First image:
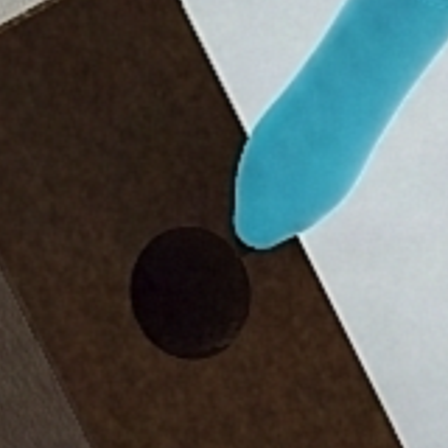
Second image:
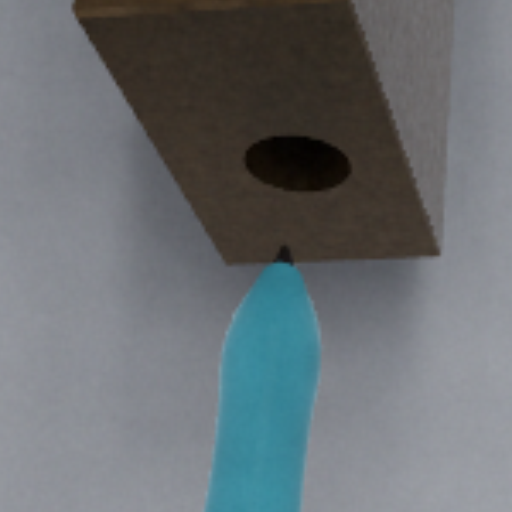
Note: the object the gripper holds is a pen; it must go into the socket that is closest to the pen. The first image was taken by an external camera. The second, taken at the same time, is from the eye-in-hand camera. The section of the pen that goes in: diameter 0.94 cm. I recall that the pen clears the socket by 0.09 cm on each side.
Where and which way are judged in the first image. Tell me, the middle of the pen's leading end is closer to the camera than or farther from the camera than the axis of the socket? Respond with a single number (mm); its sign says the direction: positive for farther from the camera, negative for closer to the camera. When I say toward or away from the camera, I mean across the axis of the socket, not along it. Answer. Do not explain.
-0.4
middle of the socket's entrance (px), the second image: (297, 164)
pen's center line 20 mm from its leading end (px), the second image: (268, 381)
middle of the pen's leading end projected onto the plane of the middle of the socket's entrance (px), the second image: (294, 153)
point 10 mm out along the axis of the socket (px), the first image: (243, 281)
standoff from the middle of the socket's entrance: 10.8 mm
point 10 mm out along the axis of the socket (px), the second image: (290, 248)
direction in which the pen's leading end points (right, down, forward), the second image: [0.01, -0.71, 0.70]
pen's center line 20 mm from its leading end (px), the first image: (315, 140)
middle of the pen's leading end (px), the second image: (285, 245)
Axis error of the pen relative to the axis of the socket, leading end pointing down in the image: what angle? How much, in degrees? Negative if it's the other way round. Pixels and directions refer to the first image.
22.6
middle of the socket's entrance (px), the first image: (190, 293)
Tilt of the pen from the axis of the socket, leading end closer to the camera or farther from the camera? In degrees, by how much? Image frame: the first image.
0.5° farther
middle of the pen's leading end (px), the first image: (238, 255)
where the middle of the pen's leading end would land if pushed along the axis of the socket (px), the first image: (180, 269)
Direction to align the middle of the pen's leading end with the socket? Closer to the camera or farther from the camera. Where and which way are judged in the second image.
farther
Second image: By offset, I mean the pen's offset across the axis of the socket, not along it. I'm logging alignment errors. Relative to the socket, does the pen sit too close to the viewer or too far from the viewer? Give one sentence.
It sits too close to the viewer.
